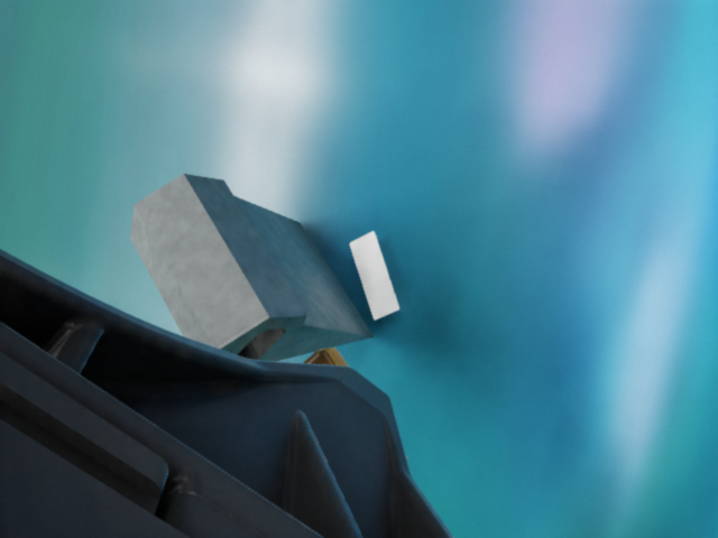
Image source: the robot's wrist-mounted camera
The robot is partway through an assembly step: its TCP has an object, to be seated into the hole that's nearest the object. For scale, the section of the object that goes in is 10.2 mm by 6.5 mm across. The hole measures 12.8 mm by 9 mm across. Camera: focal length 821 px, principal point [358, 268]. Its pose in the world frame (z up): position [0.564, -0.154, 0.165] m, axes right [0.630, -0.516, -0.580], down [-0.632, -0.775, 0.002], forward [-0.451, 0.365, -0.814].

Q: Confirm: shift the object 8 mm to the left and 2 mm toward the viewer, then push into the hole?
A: Not yet. Swing the object's tail end 2° to the left and 4° toward the viewer, pivoting on its leading end. Roll it 6° anticlockwise, as seen from its tail end. Then make that move, and slide it straight in.
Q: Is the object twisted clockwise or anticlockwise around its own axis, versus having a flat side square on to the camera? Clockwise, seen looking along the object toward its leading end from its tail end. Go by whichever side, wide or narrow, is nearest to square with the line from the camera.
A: Anticlockwise
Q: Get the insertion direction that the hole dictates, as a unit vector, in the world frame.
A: [0.00, 1.00, 0.00]
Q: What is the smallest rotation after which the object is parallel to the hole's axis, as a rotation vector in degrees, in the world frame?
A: [-4, 0, 0]
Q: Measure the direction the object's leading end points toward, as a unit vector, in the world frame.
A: [0.01, 1.00, 0.07]
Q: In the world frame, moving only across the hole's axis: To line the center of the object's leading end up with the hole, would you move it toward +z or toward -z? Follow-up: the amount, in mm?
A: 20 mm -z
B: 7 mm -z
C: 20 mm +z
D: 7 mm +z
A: D
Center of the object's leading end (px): [312, 358]
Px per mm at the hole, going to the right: 4.9
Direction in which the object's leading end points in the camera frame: [-0.55, -0.78, 0.30]
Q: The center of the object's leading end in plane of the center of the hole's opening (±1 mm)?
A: No
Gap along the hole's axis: 7 mm
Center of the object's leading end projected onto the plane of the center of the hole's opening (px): [294, 329]
